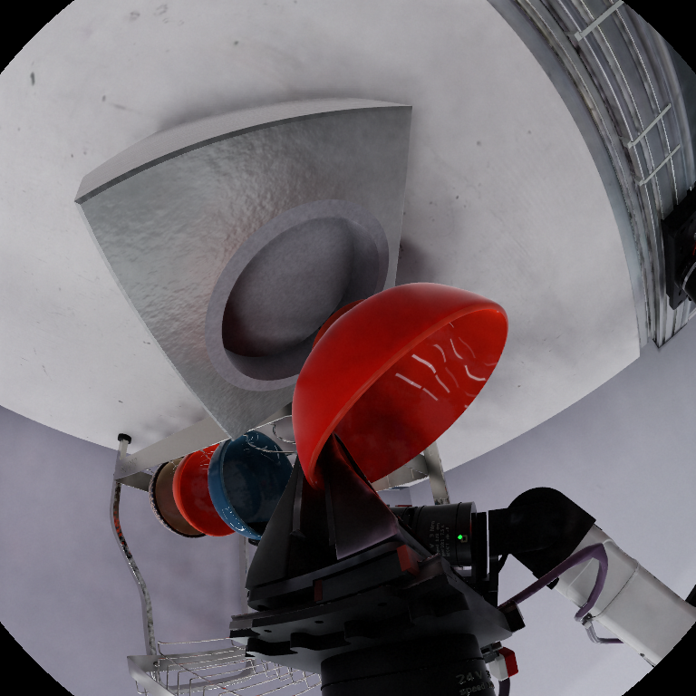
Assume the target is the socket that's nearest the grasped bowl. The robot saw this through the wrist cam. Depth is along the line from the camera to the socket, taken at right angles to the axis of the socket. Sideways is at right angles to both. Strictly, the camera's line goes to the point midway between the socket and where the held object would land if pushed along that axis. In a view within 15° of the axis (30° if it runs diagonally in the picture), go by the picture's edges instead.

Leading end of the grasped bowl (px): (351, 338)
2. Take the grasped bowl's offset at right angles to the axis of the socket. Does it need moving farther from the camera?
No.
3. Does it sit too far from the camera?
Yes.
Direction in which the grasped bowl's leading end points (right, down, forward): [-0.54, -0.60, 0.59]
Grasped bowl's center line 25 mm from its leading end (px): (379, 367)
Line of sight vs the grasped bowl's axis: 52.9 deg
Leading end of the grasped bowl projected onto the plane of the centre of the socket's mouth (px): (342, 329)
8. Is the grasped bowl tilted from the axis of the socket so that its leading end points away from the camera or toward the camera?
Away
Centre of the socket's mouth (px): (310, 307)
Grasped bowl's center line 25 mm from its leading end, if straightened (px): (384, 367)
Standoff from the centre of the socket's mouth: 7.7 mm
